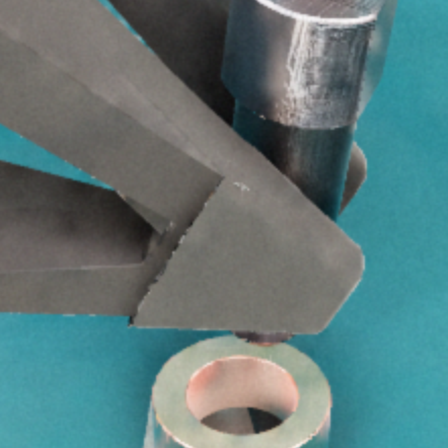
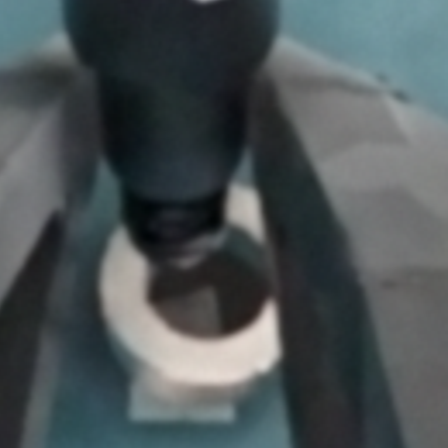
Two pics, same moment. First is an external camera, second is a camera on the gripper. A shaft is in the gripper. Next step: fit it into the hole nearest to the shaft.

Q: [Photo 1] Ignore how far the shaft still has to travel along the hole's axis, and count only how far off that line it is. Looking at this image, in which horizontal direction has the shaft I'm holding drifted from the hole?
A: To the right.

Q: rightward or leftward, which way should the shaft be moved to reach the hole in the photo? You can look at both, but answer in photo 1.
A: leftward

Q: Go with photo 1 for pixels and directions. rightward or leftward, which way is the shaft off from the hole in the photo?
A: rightward

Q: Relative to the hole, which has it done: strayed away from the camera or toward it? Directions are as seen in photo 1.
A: away

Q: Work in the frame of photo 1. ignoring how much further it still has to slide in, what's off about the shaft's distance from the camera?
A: it's too far

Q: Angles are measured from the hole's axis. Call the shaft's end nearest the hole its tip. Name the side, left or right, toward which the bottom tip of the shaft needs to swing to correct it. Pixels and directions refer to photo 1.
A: right

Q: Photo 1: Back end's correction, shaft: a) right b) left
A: b

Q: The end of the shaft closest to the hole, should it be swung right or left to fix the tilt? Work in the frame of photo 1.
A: It should be swung right.
